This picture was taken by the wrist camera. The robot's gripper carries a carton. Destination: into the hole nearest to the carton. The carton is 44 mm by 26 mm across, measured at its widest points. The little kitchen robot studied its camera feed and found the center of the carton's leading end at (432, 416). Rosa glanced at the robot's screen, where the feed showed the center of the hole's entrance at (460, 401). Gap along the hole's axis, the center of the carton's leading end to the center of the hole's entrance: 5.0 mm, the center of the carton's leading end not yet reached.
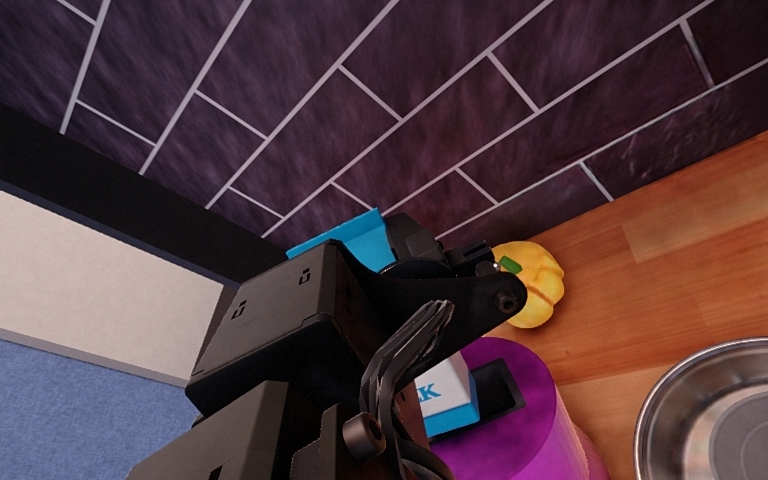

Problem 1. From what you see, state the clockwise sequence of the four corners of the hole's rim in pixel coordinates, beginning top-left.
(412, 398), (496, 362), (517, 405), (420, 445)
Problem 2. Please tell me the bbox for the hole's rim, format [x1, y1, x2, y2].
[412, 362, 517, 445]
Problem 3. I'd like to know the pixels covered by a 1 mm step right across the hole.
2.2
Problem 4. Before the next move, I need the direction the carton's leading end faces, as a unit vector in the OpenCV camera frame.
[0.46, 0.87, 0.18]
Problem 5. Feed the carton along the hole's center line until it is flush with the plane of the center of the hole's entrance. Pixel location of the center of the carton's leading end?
(436, 423)
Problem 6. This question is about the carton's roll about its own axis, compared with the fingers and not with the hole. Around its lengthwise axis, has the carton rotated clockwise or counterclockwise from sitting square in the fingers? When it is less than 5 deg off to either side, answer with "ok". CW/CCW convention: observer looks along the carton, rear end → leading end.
clockwise
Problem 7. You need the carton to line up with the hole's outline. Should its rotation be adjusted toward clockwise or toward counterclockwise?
It should be adjusted toward counterclockwise.
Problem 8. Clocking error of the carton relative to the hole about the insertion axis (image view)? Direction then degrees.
CW 7 deg
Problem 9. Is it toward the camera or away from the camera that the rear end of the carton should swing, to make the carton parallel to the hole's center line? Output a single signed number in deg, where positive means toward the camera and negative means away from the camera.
+10
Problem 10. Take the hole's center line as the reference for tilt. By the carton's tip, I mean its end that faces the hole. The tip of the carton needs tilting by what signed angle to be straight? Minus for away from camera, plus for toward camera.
-10°
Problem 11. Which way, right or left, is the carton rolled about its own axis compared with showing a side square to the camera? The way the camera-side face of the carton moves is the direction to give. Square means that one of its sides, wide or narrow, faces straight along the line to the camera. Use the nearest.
left
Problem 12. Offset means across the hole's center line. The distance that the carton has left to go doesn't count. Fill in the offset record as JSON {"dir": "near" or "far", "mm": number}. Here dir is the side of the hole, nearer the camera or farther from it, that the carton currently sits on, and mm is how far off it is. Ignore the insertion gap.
{"dir": "near", "mm": 3.1}
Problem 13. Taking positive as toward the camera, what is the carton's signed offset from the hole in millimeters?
+3.1 mm
